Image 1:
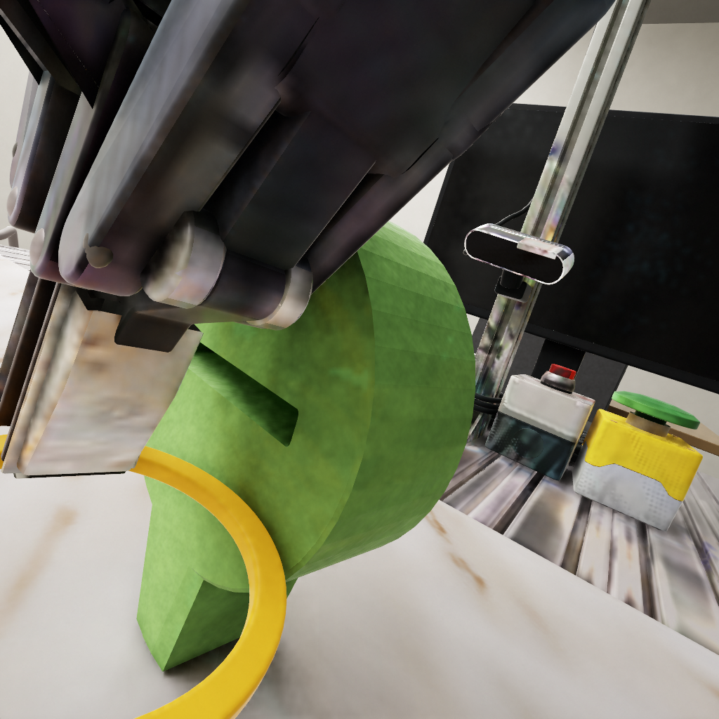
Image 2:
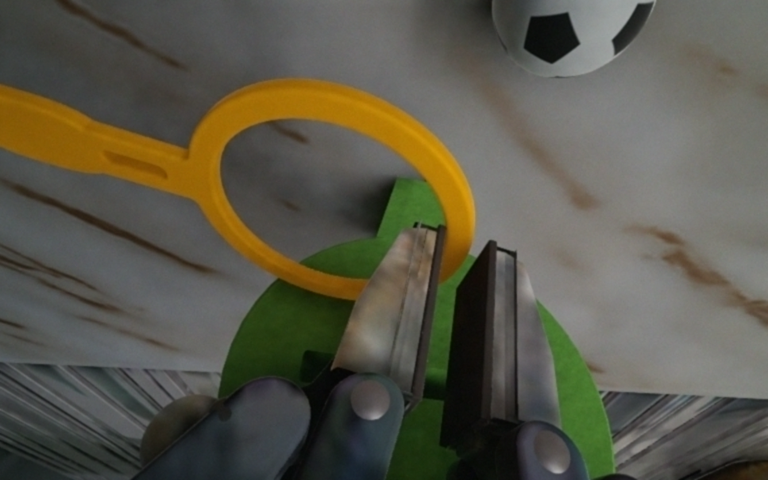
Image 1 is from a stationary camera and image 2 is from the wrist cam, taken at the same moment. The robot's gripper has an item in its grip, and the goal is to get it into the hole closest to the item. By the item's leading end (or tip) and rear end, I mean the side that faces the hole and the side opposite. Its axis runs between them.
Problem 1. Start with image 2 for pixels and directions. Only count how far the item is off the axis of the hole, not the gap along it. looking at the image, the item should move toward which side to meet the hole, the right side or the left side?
the right side
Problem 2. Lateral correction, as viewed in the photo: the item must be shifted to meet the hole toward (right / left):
Right
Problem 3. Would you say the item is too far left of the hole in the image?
Yes
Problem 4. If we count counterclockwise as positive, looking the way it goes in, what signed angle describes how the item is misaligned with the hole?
-8°
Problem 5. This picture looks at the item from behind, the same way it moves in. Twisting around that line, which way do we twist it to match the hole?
Counterclockwise.
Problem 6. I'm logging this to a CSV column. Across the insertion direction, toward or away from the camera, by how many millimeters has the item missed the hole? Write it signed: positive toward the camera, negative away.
-14.2
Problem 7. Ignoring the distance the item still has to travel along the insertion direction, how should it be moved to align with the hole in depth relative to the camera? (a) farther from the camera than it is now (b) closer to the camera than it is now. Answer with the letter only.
b
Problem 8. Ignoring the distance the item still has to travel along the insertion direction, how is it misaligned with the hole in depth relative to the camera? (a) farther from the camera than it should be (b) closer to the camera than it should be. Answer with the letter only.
a
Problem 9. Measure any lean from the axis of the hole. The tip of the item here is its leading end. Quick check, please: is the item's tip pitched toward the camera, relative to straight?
No
